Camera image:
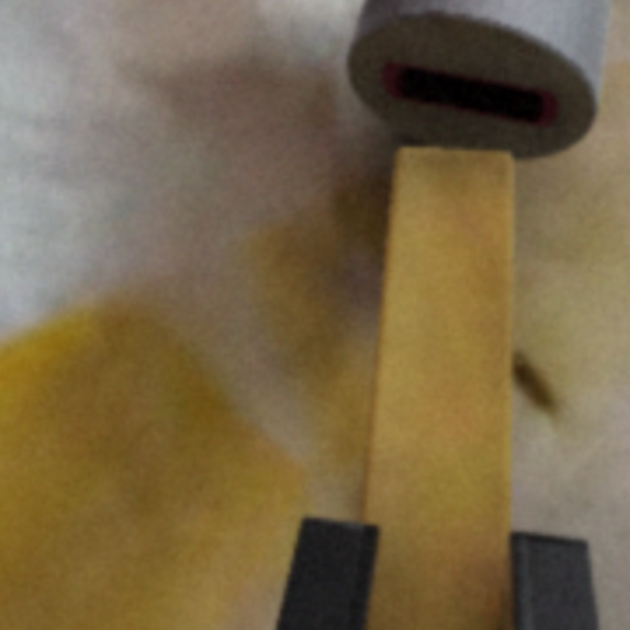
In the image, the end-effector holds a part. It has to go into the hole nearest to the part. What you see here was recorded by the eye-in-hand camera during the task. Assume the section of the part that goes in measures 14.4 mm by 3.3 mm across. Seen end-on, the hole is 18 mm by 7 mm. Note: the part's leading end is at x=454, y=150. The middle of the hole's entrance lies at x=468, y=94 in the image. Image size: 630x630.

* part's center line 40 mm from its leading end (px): x=431, y=581
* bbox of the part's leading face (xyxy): [396, 141, 514, 160]
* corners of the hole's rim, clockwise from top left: x=395, y=65, x=544, y=93, x=539, y=123, x=397, y=95
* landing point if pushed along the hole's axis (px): x=468, y=86
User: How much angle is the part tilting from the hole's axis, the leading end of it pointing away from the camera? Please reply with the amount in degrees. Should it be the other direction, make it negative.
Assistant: -8
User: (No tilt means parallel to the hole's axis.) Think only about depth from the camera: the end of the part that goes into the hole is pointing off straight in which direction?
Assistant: Toward the camera
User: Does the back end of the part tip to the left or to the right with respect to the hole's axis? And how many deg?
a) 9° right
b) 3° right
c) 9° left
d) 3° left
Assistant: a
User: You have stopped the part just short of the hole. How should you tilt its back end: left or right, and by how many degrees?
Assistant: Left, 9°
